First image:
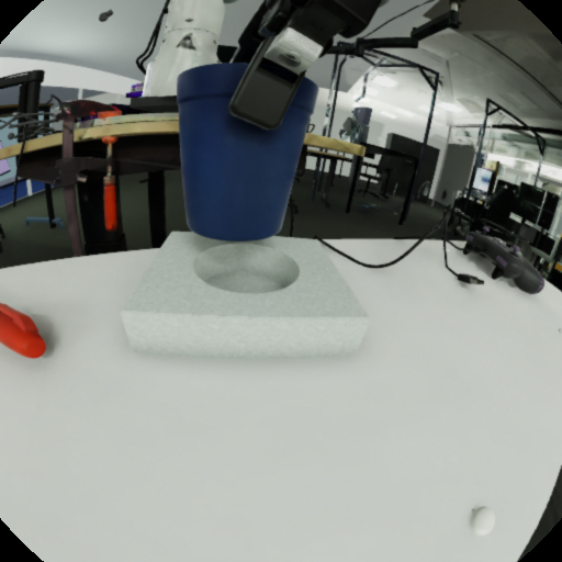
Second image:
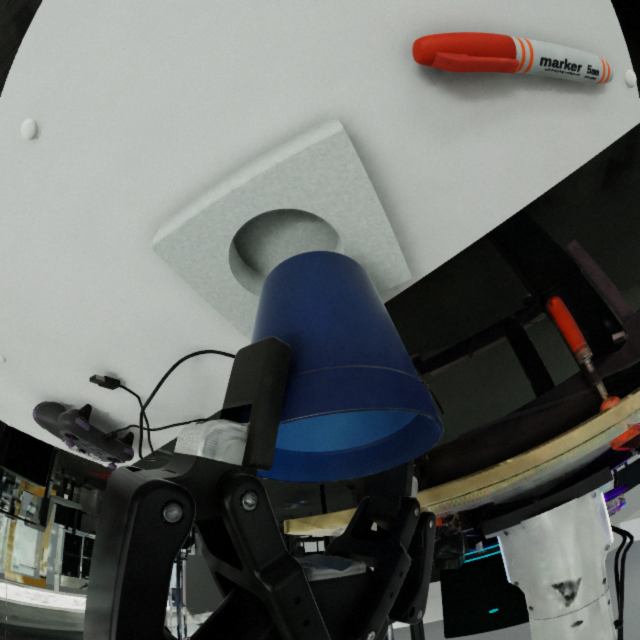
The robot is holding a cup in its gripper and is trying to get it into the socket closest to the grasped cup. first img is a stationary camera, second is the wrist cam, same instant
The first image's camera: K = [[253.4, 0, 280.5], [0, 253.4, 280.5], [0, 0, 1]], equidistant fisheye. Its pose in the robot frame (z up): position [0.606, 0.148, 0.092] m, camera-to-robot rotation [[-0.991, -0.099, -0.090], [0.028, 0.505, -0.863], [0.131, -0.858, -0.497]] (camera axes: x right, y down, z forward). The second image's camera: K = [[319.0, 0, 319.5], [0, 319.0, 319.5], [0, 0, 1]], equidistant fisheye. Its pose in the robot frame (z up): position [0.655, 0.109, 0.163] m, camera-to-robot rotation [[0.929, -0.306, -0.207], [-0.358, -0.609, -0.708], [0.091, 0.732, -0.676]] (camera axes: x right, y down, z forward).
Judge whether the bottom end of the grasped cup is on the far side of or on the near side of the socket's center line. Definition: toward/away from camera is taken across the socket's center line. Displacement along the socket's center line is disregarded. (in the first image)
far side
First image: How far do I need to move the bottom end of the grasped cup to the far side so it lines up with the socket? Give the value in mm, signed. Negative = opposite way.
-15.2
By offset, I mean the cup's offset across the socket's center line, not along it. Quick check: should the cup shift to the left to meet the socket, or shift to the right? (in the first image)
It should shift to the right.
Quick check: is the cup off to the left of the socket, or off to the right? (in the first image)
It's off to the left.
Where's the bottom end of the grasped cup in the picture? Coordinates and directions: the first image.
(234, 225)
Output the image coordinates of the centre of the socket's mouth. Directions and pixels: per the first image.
(246, 263)
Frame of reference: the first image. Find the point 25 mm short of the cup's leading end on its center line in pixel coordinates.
(237, 184)
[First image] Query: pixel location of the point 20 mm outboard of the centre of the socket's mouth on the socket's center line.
(249, 231)
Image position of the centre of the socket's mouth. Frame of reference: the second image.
(286, 260)
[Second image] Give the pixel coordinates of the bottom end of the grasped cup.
(316, 294)
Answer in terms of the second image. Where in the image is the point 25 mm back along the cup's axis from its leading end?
(321, 331)
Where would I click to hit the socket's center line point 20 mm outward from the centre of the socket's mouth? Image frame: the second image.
(286, 284)
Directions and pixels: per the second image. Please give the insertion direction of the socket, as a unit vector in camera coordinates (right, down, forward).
[-0.09, -0.73, 0.68]
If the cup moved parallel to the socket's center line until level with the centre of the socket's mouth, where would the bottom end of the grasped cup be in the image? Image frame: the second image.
(314, 272)
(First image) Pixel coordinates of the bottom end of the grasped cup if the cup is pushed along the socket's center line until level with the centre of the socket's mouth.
(232, 252)
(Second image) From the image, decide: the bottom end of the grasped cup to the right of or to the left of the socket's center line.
right
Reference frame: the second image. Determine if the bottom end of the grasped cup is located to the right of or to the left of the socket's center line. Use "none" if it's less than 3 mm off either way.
right
